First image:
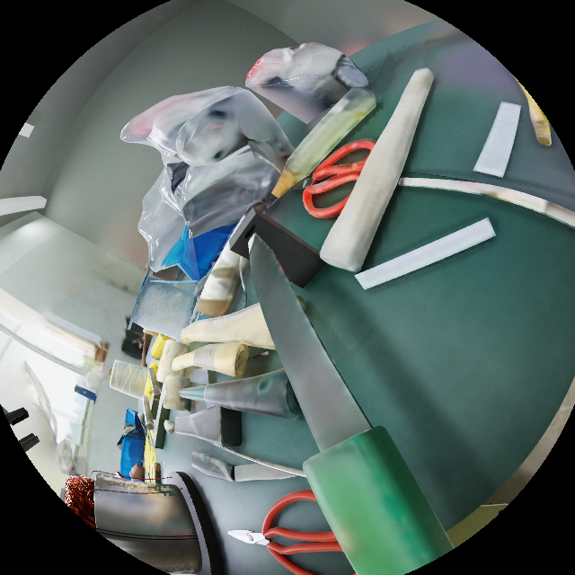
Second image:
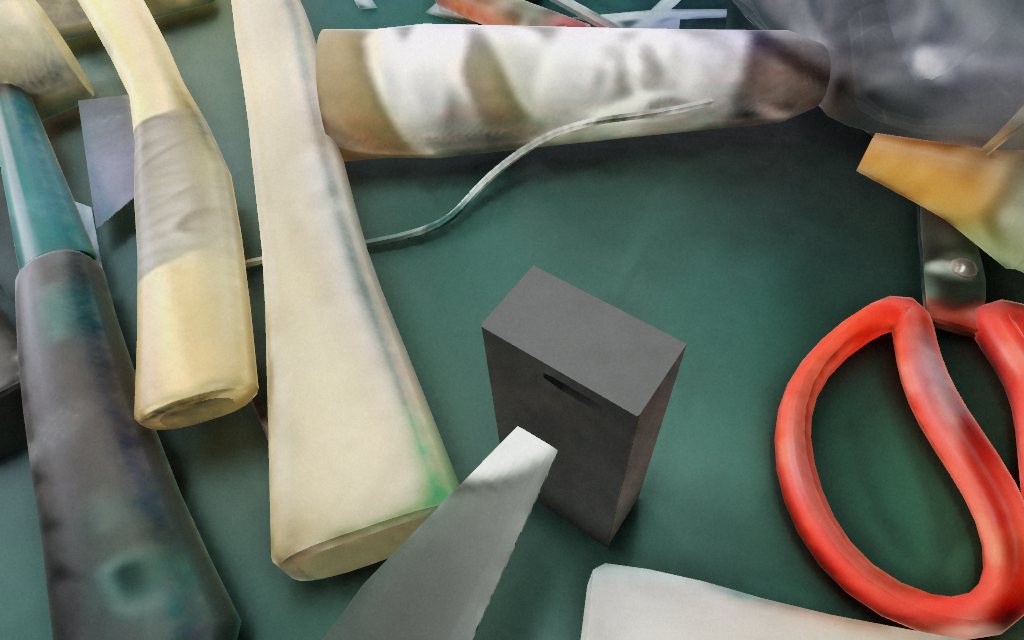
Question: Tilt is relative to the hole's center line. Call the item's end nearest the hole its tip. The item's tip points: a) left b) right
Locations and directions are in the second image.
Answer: a
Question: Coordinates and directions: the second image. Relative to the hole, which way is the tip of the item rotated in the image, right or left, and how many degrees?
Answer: Left, 4 degrees
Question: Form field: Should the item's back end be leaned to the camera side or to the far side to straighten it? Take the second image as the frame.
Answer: The back end should be leaned 2° to the camera side.
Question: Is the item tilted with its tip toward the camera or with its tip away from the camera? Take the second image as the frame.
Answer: It's tilted 2° with its tip toward the camera.
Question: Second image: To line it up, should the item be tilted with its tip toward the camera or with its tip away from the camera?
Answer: Tilt it 2° with its tip away from the camera.
